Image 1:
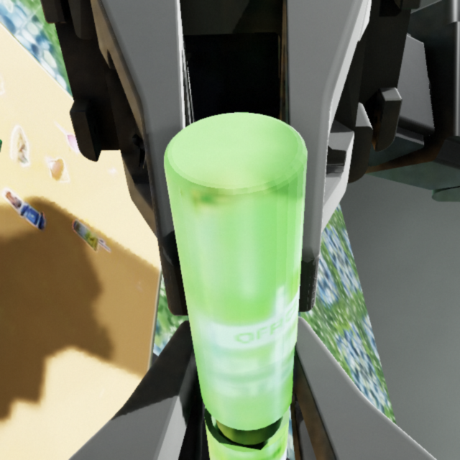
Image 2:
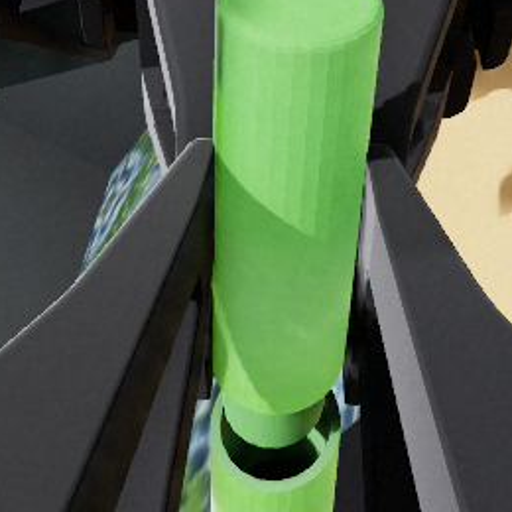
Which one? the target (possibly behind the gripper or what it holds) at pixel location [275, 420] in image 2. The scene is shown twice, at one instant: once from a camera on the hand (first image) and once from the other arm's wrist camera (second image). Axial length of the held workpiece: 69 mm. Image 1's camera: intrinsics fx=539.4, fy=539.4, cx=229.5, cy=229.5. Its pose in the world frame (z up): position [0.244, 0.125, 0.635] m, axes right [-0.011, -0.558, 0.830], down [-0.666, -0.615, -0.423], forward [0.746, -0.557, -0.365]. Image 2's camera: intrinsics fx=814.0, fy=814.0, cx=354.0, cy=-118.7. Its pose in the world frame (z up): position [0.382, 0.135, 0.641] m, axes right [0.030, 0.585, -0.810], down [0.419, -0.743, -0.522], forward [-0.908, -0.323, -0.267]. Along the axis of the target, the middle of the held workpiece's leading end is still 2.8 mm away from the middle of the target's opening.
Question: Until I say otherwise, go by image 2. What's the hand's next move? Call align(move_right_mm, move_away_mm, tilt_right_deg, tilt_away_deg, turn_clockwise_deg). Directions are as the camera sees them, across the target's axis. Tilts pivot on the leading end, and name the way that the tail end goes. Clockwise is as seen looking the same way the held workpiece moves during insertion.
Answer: align(0.4, -1.8, -1, -1, 0)
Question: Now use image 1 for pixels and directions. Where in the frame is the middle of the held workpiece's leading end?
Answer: [248, 411]
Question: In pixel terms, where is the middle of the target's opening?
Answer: [246, 410]
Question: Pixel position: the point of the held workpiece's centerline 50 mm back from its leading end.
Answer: [240, 247]
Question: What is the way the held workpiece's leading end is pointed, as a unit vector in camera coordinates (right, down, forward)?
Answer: [0.05, 0.73, 0.68]
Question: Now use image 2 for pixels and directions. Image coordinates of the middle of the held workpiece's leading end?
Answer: [274, 396]
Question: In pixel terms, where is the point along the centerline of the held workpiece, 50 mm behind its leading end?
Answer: [292, 124]
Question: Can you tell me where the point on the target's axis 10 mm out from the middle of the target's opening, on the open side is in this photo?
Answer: [277, 375]
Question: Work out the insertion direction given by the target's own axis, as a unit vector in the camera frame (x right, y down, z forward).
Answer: [-0.07, 0.91, 0.42]
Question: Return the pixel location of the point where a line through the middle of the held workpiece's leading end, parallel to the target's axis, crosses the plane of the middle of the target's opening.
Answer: [273, 408]
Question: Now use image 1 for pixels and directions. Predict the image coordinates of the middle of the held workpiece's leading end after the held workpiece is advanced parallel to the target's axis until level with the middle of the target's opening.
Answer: [248, 418]
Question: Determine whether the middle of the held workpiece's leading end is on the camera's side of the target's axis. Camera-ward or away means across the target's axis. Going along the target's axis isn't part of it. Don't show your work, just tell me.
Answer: yes
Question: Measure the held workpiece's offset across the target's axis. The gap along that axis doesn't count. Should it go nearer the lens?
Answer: No
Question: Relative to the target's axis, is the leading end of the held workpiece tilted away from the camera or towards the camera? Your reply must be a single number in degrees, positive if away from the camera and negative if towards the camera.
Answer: +1
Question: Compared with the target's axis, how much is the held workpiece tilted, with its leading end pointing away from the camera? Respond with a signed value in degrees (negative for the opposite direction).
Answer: +1
